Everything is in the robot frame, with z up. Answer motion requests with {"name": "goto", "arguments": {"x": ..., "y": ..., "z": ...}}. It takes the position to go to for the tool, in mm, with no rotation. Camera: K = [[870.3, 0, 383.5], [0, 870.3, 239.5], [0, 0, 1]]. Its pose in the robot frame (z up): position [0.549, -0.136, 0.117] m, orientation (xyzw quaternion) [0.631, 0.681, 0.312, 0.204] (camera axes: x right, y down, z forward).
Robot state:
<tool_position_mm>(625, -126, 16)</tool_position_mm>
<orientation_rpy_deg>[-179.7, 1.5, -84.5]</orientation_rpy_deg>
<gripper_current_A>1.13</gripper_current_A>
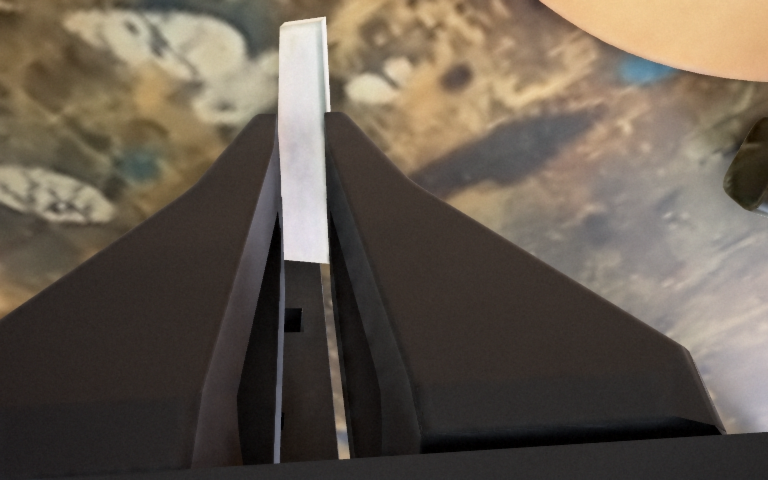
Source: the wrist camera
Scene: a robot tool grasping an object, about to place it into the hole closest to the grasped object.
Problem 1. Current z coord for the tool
16
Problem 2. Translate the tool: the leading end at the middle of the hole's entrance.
{"name": "goto", "arguments": {"x": 640, "y": -132, "z": 15}}
